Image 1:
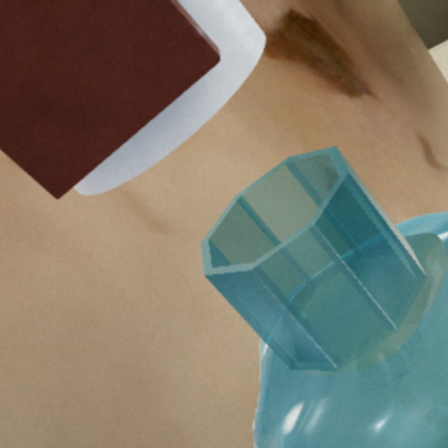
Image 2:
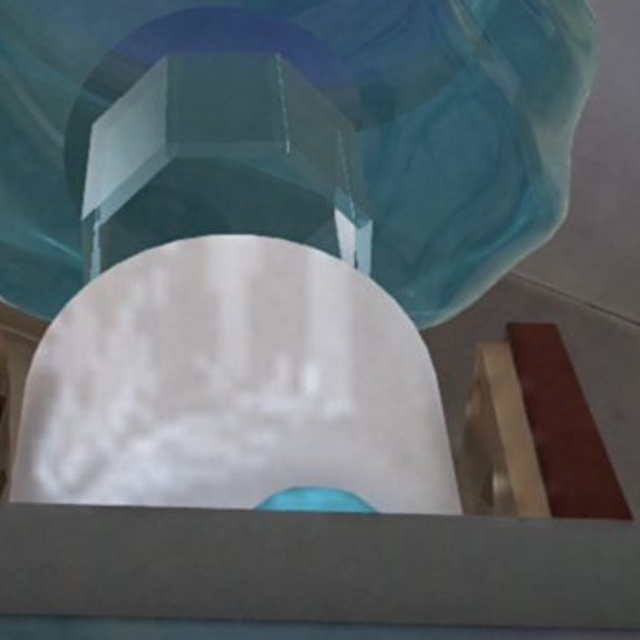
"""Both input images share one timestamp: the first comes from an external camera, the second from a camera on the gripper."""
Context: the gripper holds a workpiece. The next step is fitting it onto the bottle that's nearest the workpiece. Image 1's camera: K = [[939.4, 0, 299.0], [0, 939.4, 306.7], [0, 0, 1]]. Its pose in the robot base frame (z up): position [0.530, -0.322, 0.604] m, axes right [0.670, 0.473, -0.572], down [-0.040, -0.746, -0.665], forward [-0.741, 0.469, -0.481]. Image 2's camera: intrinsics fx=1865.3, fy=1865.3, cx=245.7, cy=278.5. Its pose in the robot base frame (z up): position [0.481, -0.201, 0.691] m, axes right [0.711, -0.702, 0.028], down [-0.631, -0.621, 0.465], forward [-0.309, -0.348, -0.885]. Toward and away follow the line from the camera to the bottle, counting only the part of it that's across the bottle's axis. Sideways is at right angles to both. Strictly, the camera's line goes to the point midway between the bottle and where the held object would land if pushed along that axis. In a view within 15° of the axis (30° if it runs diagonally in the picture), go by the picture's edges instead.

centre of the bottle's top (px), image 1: (270, 209)
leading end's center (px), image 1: (168, 110)
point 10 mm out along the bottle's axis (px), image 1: (226, 155)
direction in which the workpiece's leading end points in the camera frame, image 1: [0.58, 0.66, 0.47]
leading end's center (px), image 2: (231, 420)
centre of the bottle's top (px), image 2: (226, 273)
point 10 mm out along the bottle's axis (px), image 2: (229, 332)
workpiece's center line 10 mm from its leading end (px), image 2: (233, 497)
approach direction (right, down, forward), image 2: [-0.03, -0.46, 0.88]
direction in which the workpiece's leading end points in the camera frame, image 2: [-0.02, -0.47, 0.88]
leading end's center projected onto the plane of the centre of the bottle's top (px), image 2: (226, 296)
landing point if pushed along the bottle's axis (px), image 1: (258, 218)

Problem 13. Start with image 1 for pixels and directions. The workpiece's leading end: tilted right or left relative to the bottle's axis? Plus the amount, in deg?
0°

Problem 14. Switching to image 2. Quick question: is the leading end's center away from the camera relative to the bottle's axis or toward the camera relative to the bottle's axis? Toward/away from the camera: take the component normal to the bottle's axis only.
away

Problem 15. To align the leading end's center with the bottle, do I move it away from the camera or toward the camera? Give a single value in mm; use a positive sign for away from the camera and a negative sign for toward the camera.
-2.1
